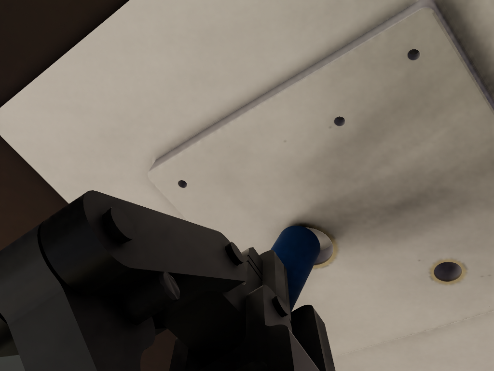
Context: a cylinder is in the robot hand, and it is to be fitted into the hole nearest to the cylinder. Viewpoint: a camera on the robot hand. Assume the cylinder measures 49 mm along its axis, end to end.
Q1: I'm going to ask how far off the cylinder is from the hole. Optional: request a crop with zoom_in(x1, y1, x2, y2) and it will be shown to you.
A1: zoom_in(260, 180, 370, 290)
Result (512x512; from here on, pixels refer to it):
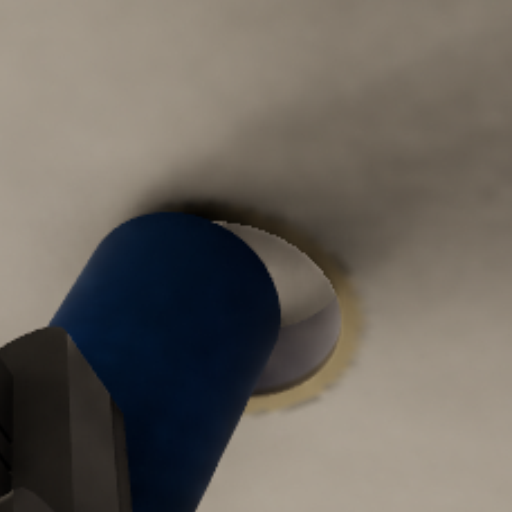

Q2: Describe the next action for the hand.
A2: Tilt the cylinder's rear end 8.8° to the right and 8.0° away from the viewer, pivoting on its leading end. Shift the cylinder 3 mm to the right and 3 mm away from the viewer. Then guide it straight in.
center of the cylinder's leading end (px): (183, 299)
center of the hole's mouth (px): (224, 312)
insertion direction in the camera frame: [0.22, -0.57, 0.79]
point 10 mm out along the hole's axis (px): (206, 400)
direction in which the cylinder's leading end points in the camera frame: [0.35, -0.42, 0.84]
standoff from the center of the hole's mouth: 3 mm
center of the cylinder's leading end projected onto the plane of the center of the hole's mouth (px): (189, 275)
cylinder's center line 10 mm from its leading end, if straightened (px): (163, 388)
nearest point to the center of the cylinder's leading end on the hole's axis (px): (219, 336)
